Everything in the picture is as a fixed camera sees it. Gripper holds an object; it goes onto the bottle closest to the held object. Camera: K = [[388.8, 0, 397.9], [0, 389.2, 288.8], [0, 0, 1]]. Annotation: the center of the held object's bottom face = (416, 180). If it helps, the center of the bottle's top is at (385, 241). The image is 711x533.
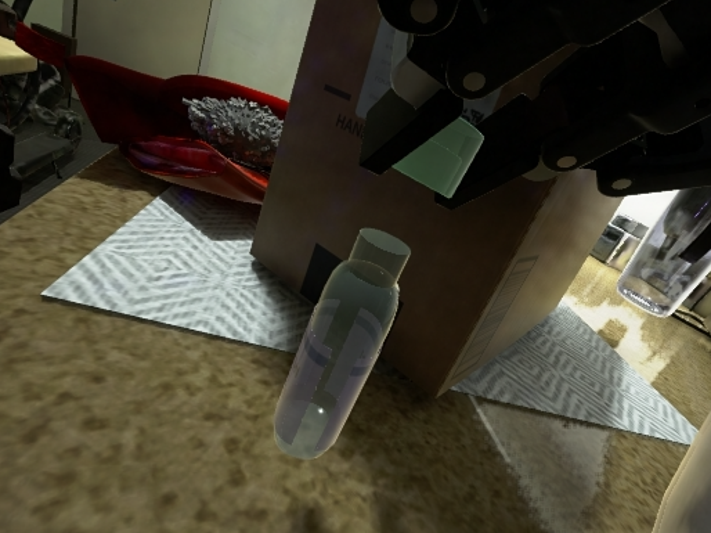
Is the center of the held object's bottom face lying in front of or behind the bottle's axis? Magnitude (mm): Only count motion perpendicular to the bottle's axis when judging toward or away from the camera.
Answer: 1.1 mm in front
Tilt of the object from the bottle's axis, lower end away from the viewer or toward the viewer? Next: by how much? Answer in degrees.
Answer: 7.9° toward
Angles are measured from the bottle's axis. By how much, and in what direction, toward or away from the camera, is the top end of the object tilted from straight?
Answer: 7.9° away from the camera
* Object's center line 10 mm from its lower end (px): (432, 151)
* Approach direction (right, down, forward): [-0.40, 0.83, 0.39]
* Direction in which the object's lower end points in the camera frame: [-0.47, 0.85, 0.26]
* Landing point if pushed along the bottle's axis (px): (388, 243)
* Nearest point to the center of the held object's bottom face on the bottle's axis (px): (413, 178)
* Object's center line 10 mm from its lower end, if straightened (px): (430, 150)
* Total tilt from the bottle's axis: 8.6°
